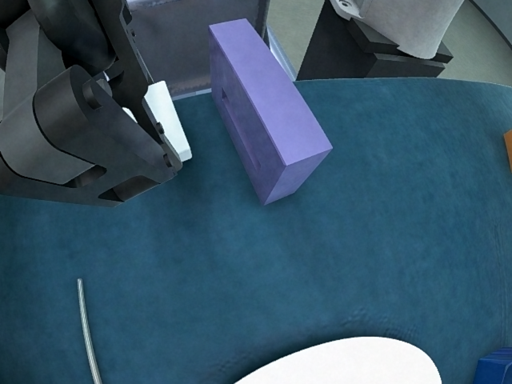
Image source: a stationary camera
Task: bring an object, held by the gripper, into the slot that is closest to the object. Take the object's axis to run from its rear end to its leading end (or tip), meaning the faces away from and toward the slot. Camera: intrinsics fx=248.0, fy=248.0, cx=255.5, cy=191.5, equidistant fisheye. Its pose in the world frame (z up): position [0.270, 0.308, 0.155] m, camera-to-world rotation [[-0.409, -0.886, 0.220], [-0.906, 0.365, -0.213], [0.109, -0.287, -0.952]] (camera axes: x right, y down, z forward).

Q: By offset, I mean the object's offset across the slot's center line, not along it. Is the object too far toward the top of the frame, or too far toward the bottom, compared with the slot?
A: Too far toward the top
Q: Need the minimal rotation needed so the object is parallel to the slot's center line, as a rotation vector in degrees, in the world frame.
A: [-1, 0, -1]
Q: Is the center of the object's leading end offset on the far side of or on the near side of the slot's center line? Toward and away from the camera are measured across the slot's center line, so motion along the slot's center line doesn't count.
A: far side
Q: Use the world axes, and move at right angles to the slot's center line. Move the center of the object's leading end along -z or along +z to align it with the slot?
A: +z
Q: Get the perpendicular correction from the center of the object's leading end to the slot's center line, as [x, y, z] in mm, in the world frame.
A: [-23.7, 0.0, 1.8]
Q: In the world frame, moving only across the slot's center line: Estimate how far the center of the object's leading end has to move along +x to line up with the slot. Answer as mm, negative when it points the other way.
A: -23.7
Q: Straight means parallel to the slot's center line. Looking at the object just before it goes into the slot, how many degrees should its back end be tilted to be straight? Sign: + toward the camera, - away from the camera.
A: -2°
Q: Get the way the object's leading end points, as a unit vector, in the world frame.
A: [0.02, -1.00, -0.02]
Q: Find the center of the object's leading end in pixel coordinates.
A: (177, 116)
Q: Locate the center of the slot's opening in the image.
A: (239, 128)
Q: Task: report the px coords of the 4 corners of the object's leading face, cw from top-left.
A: (164, 79), (190, 148), (192, 158), (167, 91)
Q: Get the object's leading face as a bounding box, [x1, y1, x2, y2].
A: [164, 79, 192, 158]
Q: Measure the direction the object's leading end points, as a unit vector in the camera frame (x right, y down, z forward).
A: [0.90, -0.37, 0.24]
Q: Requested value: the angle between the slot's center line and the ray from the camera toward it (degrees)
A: 76
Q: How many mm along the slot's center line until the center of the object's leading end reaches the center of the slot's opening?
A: 31.2 mm
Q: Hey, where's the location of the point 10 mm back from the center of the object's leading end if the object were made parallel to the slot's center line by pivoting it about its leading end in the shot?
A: (161, 121)
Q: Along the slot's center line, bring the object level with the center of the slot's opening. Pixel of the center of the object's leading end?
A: (224, 100)
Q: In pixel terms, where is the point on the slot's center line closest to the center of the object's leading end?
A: (188, 146)
